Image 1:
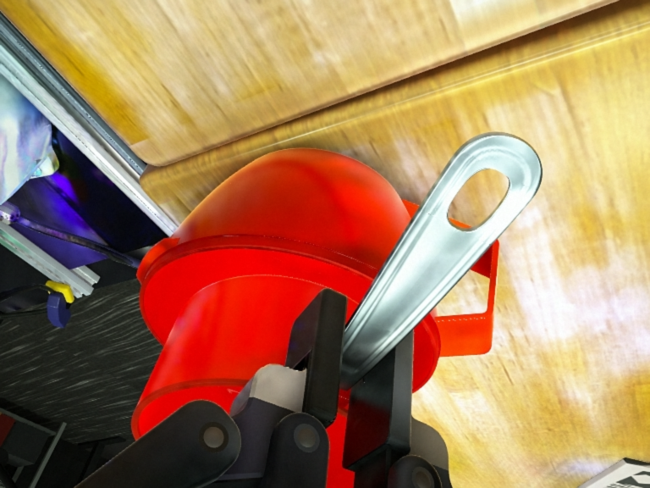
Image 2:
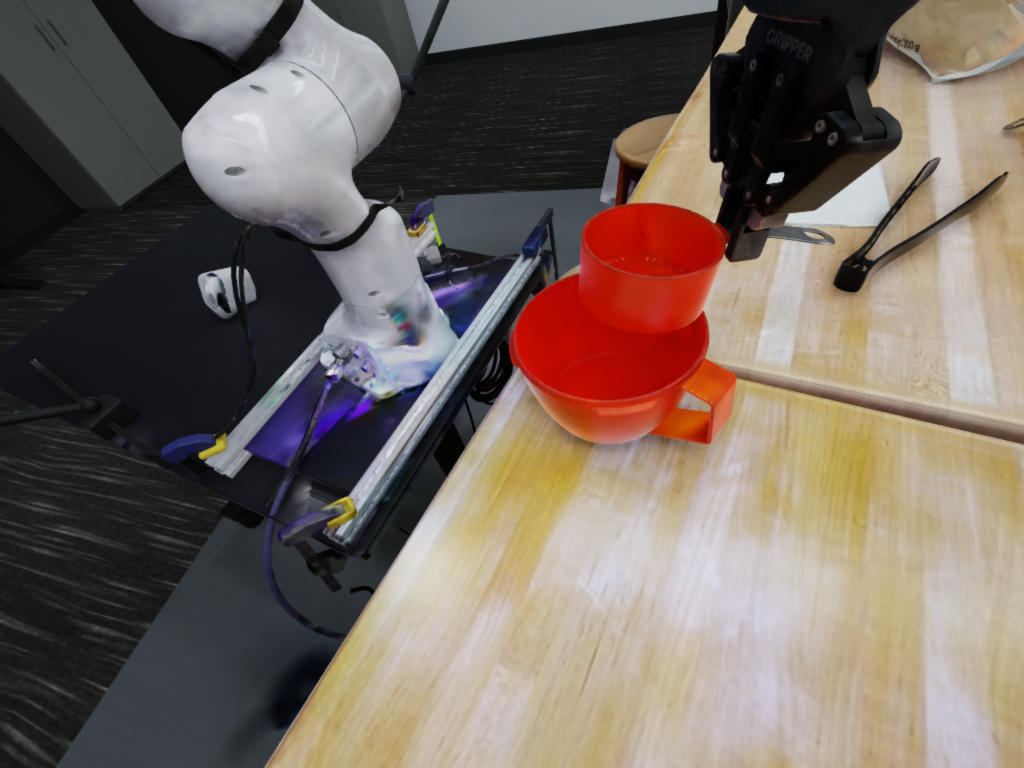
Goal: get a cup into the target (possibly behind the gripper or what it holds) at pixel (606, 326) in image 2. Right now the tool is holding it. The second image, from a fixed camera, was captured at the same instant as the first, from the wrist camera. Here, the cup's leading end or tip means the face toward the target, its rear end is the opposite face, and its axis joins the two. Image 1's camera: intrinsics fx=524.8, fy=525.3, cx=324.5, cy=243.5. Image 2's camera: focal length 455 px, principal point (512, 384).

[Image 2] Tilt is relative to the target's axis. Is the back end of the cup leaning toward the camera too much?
No
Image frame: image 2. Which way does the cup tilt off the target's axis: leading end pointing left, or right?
Left
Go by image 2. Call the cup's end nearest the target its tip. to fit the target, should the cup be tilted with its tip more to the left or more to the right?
right
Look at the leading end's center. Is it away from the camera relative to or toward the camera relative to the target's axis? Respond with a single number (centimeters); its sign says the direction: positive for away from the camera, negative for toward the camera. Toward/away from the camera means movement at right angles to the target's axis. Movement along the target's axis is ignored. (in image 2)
1.55
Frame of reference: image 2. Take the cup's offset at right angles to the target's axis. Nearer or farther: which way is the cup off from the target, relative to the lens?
Farther
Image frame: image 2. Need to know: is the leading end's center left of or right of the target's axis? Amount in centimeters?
2.31 cm right
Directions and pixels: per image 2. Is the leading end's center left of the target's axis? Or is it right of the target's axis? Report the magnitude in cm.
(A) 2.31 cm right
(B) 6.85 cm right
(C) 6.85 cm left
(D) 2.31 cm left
A
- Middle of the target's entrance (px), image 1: (285, 344)
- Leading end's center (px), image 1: (284, 347)
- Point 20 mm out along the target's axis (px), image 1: (275, 384)
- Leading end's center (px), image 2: (640, 293)
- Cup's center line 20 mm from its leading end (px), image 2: (645, 269)
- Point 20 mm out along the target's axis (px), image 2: (606, 305)
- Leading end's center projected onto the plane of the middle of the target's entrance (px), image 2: (639, 311)
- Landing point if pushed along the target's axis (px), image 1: (293, 313)
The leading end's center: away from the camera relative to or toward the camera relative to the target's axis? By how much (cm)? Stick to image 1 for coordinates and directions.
2.78 cm toward
